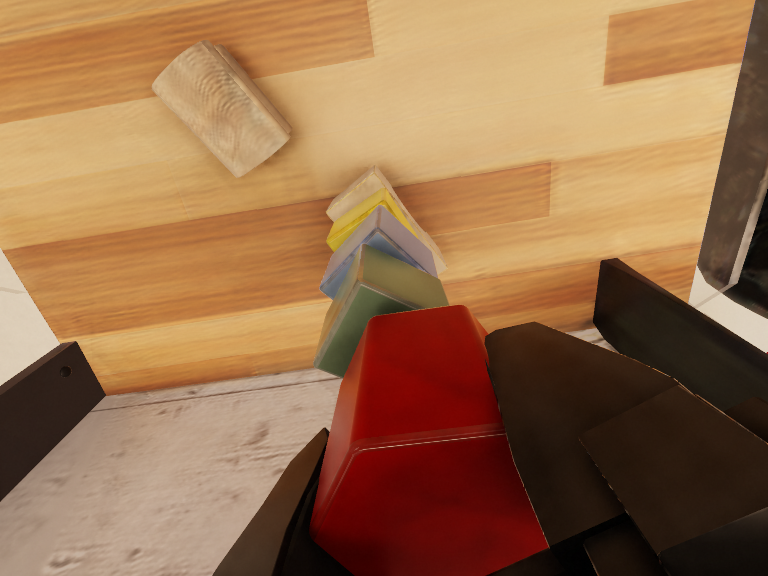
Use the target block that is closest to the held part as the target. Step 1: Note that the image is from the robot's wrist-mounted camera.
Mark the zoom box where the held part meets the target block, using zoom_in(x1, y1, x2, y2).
zoom_in(260, 176, 660, 576)
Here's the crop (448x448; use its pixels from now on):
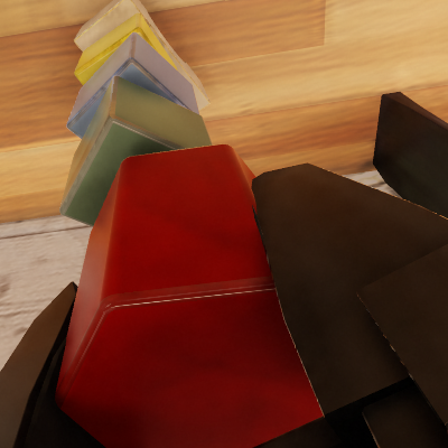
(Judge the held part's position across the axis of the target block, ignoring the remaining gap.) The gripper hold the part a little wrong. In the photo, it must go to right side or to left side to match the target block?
Left side
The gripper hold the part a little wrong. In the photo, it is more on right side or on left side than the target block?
Right side
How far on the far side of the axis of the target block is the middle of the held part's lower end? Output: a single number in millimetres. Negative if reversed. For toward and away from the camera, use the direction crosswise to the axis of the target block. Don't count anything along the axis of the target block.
+5.3
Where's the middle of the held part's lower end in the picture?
x=185, y=223
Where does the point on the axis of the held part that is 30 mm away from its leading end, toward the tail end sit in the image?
x=204, y=336
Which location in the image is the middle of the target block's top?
x=138, y=192
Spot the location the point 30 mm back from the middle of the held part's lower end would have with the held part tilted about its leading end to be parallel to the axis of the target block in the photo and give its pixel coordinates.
x=209, y=344
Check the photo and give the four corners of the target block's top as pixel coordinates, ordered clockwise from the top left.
x=109, y=114, x=224, y=166, x=162, y=257, x=56, y=216
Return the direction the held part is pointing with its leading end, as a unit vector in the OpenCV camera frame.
[0.01, -0.36, 0.93]
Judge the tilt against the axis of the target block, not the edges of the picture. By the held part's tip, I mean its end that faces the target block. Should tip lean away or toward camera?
toward
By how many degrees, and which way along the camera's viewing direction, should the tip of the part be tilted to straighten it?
3° toward the camera
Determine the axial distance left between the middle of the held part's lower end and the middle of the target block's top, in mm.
6.6 mm
